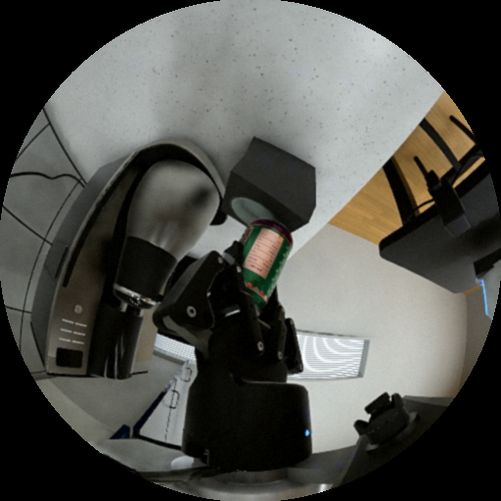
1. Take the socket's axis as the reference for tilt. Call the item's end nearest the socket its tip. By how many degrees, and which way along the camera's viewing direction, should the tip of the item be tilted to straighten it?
13.7° toward the camera
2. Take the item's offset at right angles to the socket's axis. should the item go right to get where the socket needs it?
no
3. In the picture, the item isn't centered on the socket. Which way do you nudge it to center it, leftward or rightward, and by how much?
Leftward, 30.7 mm
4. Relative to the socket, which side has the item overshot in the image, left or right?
Right
